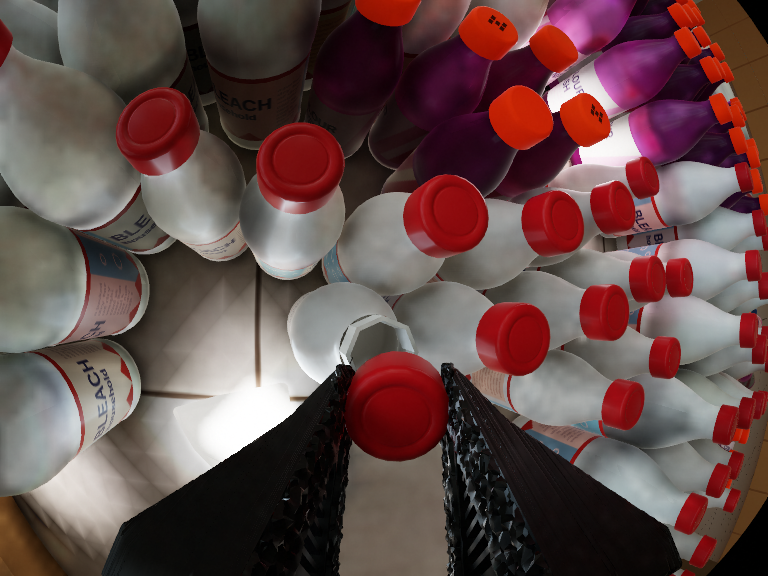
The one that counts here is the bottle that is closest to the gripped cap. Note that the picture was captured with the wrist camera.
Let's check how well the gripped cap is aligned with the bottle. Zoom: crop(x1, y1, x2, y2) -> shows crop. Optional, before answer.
crop(270, 300, 480, 510)
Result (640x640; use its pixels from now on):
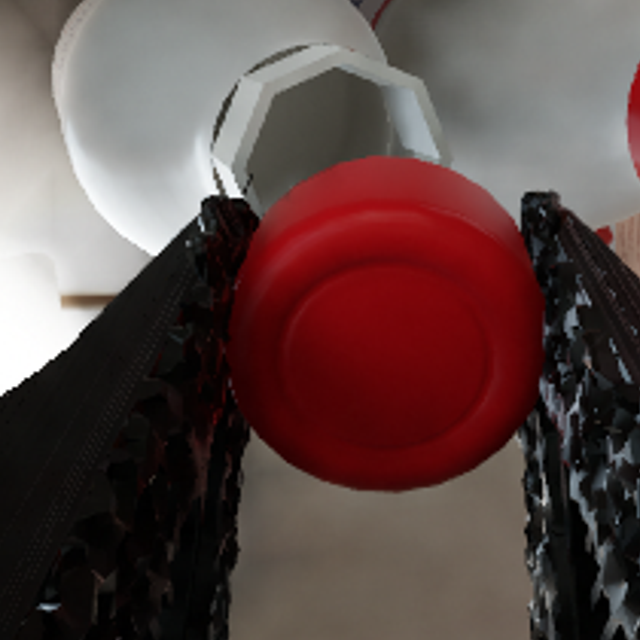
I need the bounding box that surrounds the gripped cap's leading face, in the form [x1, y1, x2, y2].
[238, 156, 536, 427]
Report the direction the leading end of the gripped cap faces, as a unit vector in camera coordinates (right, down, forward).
[0.04, -0.06, 1.00]
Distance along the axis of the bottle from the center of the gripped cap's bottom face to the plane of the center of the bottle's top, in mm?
8.5 mm
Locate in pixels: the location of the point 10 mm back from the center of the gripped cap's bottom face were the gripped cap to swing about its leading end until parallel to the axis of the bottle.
(425, 327)
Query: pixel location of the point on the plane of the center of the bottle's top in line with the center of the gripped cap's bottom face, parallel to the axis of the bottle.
(359, 278)
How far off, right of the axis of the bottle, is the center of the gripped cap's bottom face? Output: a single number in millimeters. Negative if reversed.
1.6
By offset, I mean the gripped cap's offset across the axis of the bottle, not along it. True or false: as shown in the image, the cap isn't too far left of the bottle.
True
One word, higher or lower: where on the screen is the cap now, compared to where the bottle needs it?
lower
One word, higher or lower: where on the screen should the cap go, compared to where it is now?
higher
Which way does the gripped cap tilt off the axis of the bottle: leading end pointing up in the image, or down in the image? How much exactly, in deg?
7° up
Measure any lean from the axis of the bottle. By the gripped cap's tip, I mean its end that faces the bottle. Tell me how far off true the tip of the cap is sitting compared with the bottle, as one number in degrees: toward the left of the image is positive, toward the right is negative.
-20°
